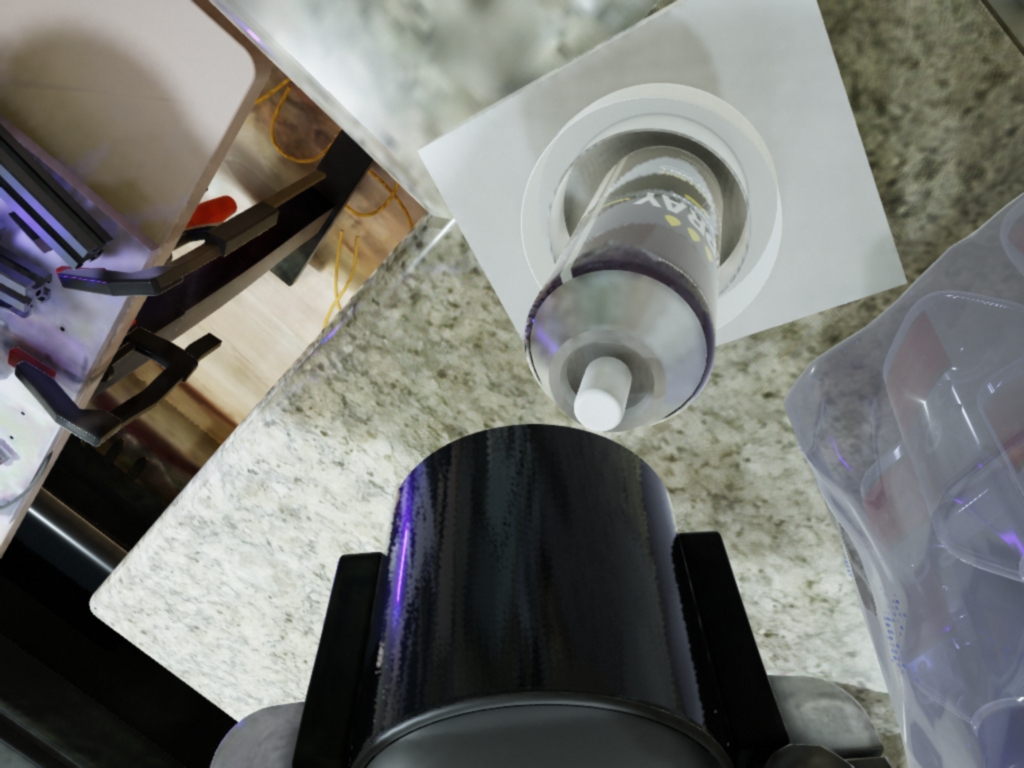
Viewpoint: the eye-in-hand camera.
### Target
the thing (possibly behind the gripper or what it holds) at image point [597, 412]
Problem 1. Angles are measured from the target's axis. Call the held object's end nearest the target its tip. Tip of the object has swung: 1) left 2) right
1
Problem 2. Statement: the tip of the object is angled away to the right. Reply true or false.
false
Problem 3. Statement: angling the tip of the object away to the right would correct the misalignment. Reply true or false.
true
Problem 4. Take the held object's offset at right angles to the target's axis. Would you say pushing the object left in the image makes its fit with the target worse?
Yes
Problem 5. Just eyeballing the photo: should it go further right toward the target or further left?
It should go further right.
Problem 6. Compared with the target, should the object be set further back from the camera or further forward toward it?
Further back
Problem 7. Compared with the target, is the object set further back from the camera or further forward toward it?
Further forward
